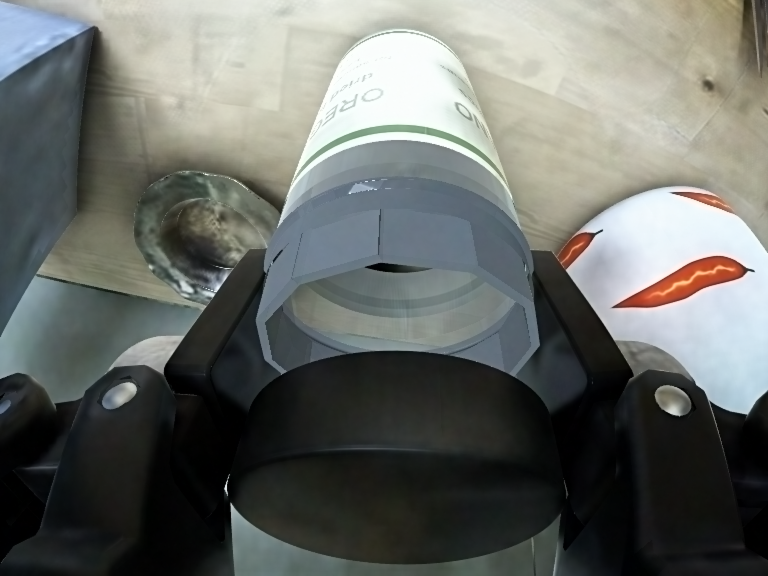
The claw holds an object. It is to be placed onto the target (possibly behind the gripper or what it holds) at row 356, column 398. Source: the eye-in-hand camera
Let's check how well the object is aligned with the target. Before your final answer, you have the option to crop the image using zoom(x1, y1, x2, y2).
zoom(200, 120, 650, 570)
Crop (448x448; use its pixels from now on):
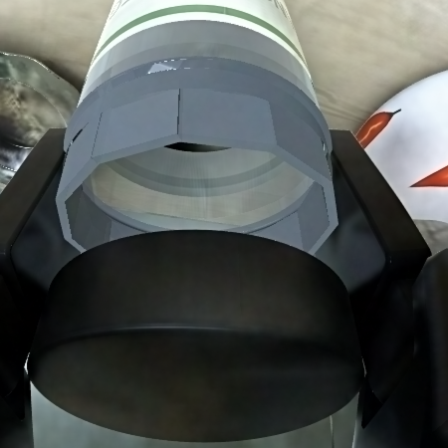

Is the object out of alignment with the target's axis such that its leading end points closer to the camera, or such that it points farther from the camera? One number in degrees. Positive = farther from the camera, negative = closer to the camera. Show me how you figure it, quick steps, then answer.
If it were straight, the object would be seen about 74° from end-on
It's seen about 61° from end-on
Its rear end leans 74 - 61 = 13° closer to the camera, so its leading end points farther from the camera
=> 13

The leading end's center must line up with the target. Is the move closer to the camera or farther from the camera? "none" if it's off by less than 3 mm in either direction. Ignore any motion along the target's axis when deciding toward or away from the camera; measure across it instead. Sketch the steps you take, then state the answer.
Leading end at (198, 330), target at (197, 235)
Gap along the axis ≈ 12.3 mm
Pushed straight on, it lands at (198, 266)
Its miss has a component of 30.9 px farther from the camera
Scale that way ≈ 2.75 px/mm
Offset = 30.9 / 2.75 = 11.2 mm
=> closer

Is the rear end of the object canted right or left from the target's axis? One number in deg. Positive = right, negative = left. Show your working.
Leading end at (198, 330)
10 mm back along its center line: (196, 385)
If it were straight, that would be at (197, 388)
The difference has a component of 1.1 px left
At about 6.45 px/mm, that's 1.1 / 6.45 = 0.2 mm
Its rear end leans asin(0.2 / 10) = 1° that way, so its leading end points right
=> -1

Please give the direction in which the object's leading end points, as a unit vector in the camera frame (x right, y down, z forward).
[0.04, -0.61, 0.79]

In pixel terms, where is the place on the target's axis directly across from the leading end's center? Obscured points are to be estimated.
(197, 308)
